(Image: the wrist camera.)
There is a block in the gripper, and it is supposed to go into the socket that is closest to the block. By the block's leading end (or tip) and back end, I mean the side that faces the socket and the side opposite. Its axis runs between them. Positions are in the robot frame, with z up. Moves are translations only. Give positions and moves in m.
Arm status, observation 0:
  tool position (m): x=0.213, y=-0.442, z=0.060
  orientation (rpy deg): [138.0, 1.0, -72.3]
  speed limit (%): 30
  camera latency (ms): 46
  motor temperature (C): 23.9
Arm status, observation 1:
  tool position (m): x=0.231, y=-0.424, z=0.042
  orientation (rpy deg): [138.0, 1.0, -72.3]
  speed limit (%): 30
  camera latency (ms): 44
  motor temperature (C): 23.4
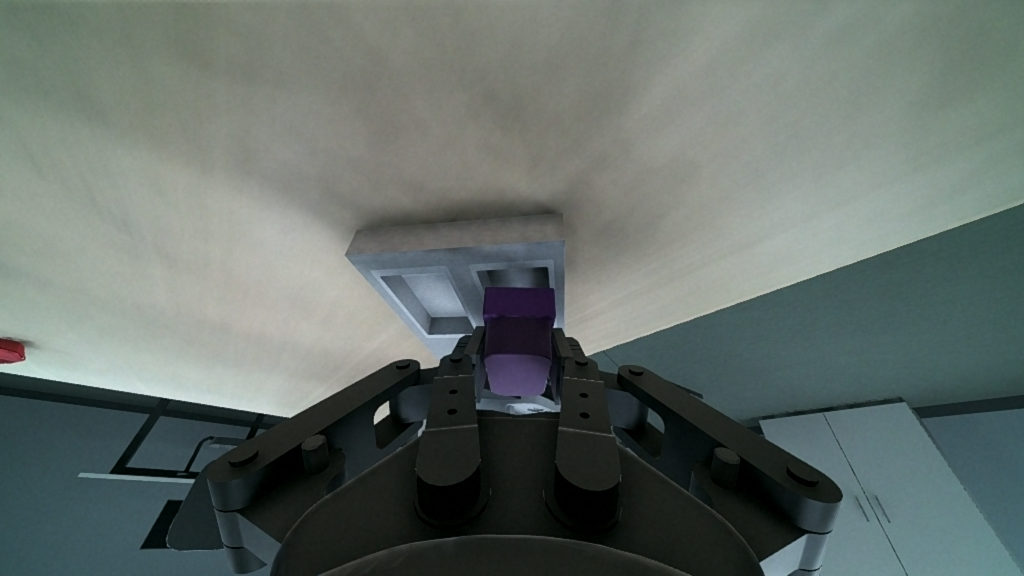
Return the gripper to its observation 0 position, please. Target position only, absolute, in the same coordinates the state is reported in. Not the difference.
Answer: x=0.213, y=-0.442, z=0.060

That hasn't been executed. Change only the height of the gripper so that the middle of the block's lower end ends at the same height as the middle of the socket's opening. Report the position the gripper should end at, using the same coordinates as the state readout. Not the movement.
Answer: x=0.231, y=-0.424, z=0.034

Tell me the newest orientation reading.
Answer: [138.0, 1.0, -72.3]
